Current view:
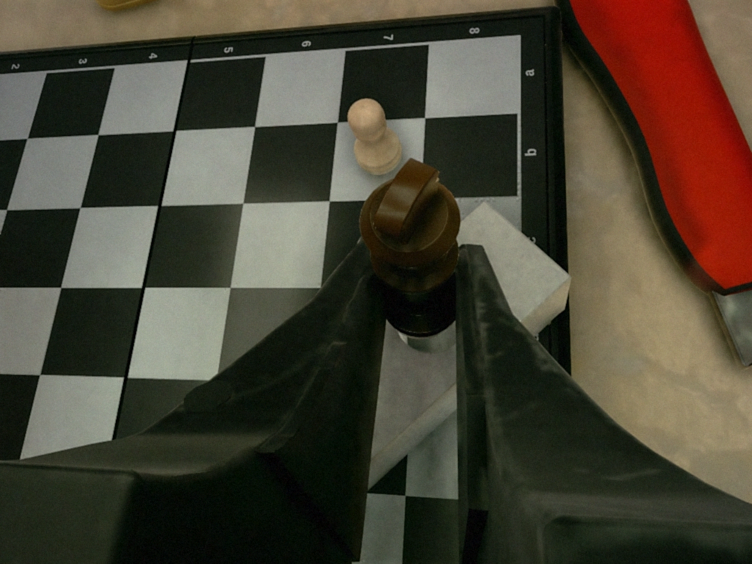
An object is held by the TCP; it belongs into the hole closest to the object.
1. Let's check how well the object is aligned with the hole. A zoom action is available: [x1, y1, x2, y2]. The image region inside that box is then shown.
[260, 190, 550, 480]
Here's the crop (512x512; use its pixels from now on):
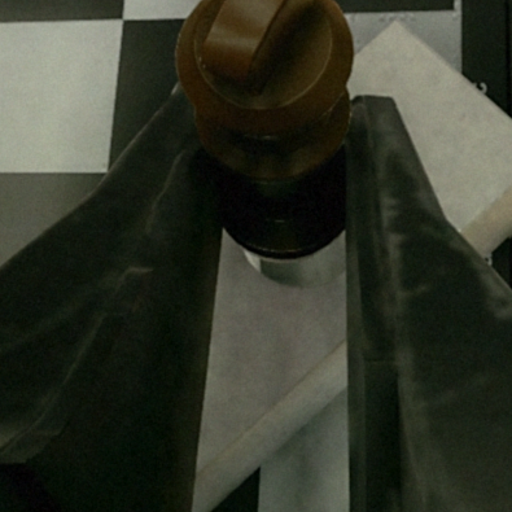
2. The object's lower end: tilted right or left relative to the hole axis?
Left
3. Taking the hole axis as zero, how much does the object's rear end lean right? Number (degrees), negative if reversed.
5
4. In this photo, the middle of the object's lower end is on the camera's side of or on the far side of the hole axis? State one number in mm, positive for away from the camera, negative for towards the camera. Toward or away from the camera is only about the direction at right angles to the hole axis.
-5
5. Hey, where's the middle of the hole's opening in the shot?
(302, 223)
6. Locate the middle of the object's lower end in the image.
(285, 200)
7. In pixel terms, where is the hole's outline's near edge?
(326, 282)
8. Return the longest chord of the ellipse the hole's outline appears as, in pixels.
130
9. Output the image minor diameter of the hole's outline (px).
122
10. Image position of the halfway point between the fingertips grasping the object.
(282, 79)
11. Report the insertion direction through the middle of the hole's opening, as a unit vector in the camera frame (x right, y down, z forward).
[0.19, 0.34, 0.92]
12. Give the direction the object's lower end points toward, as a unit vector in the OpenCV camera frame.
[0.11, 0.35, 0.93]
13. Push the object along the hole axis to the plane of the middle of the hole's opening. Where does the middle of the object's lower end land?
(308, 256)
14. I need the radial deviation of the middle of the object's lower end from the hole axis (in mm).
5
